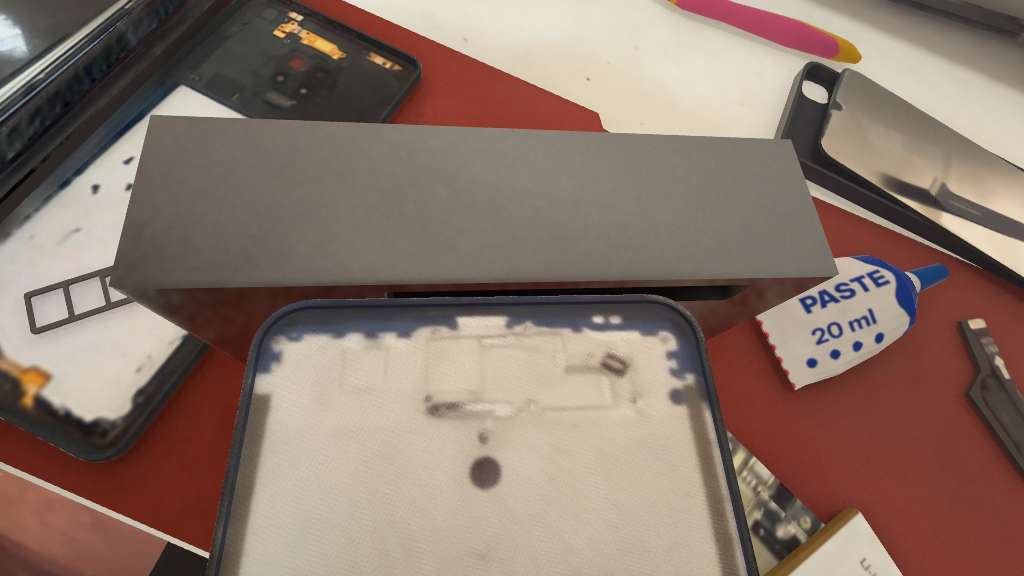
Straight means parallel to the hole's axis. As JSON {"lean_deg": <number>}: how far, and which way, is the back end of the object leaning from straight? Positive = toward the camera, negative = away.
{"lean_deg": 4}

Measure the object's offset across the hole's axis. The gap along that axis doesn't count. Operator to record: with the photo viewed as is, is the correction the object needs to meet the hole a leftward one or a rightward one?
Rightward

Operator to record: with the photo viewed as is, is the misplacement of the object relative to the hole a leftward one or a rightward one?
Leftward

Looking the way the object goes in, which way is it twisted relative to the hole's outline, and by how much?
Counterclockwise, 4°

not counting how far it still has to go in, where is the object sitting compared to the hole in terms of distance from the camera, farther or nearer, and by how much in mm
nearer, 14.6 mm
